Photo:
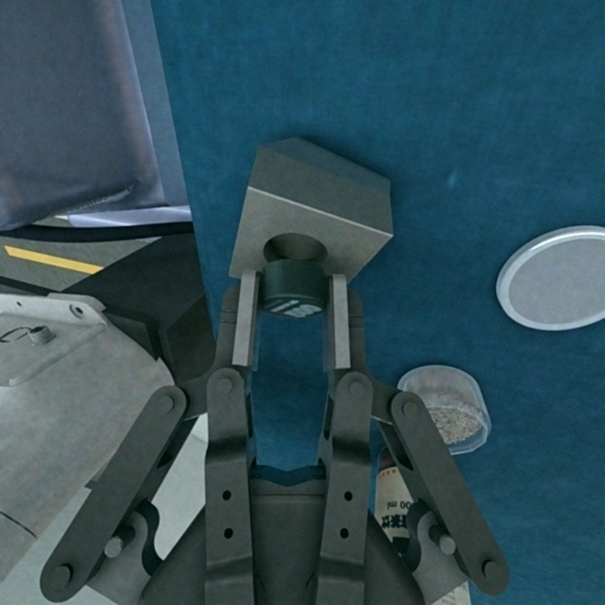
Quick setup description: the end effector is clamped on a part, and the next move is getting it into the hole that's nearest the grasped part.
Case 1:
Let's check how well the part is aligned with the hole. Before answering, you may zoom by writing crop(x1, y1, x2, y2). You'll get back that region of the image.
crop(230, 190, 370, 330)
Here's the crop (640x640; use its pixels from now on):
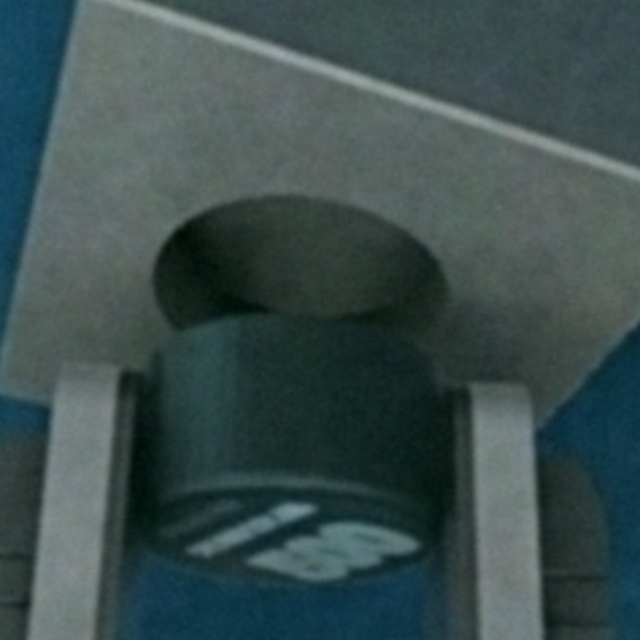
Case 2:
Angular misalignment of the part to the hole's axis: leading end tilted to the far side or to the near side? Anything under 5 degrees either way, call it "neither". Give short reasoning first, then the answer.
If it were straight, the part would be seen about 56° from end-on
It's seen about 64° from end-on
Its tail end leans 64 - 56 = 8° to the far side, so its leading end points to the near side
Final answer: near side
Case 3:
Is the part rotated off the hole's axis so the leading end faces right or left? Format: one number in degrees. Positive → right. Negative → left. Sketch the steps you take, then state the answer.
Leading end at (293, 384)
10 mm back along its center line: (290, 484)
If it were straight, that would be at (282, 476)
The difference has a component of 8.4 px right
At about 11.12 px/mm, that's 8.4 / 11.12 = 0.8 mm
Its tail end leans asin(0.8 / 10) = 5° that way, so its leading end points left
Final answer: -5
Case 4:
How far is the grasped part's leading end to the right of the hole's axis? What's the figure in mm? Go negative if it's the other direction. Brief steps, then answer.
Leading end at (293, 384), hole at (301, 300)
Gap along the axis ≈ 9.9 mm
Pushed straight in, it lands at (303, 300)
Its miss has a component of 2.0 px right
Scale that way ≈ 10.33 px/mm
Offset = 2.0 / 10.33 = 0.2 mm
Final answer: 0.2
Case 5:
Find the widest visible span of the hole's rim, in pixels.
301 px
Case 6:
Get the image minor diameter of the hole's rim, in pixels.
188 px
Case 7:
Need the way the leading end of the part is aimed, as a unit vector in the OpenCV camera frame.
[0.02, -0.94, 0.34]
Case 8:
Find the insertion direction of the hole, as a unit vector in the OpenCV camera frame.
[0.08, -0.87, 0.49]
